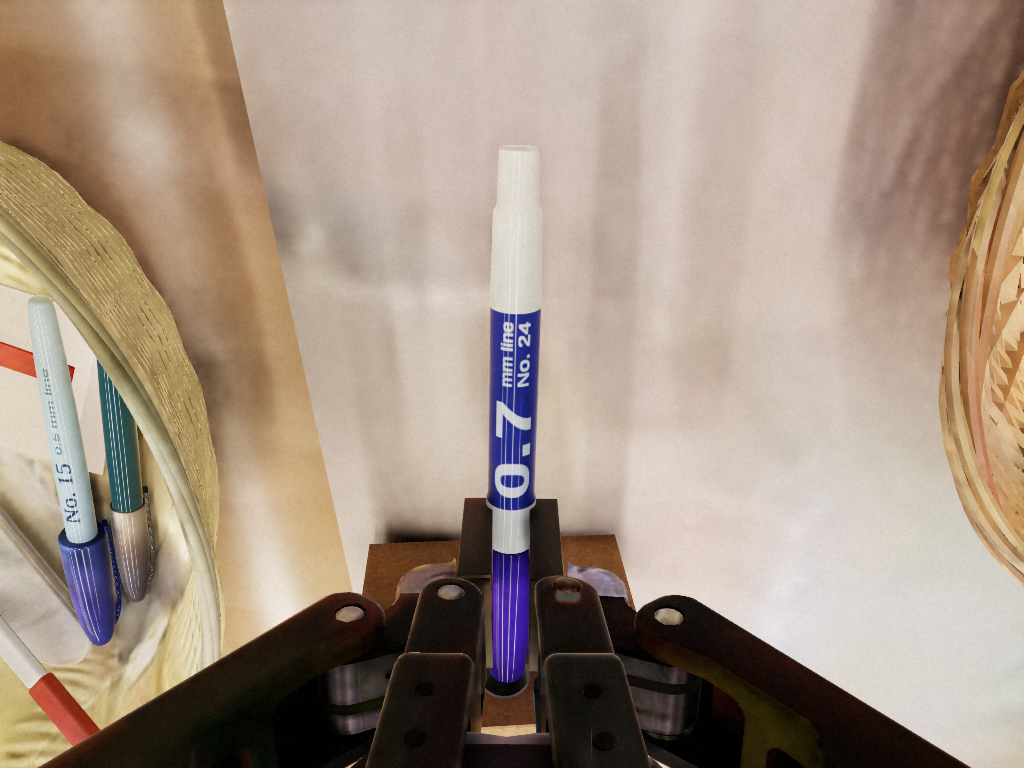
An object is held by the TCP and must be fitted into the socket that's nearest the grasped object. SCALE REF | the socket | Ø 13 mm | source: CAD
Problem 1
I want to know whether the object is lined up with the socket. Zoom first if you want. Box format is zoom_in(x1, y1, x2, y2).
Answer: zoom_in(400, 510, 620, 730)
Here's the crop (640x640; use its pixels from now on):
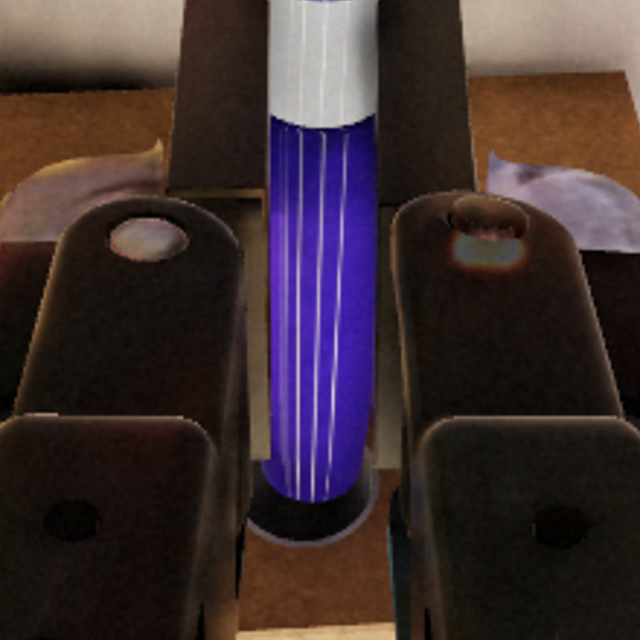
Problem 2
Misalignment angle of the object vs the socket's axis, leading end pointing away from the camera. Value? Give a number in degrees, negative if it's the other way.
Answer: -6
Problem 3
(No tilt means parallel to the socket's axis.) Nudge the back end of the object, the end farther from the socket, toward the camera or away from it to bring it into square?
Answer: Toward the camera
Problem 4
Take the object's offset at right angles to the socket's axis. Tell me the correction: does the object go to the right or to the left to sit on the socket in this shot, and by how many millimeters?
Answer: To the left, 0.8 millimeters
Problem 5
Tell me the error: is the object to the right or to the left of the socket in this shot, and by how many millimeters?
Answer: To the right, 0.8 millimeters
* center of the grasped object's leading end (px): (311, 461)
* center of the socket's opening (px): (303, 479)
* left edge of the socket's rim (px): (233, 478)
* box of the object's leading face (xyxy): [260, 421, 363, 503]
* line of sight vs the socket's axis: 37 degrees
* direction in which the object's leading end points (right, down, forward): [-0.02, 0.91, 0.42]
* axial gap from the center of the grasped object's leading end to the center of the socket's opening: 1.5 mm
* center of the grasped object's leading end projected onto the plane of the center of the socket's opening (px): (311, 471)
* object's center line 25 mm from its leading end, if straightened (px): (313, 275)
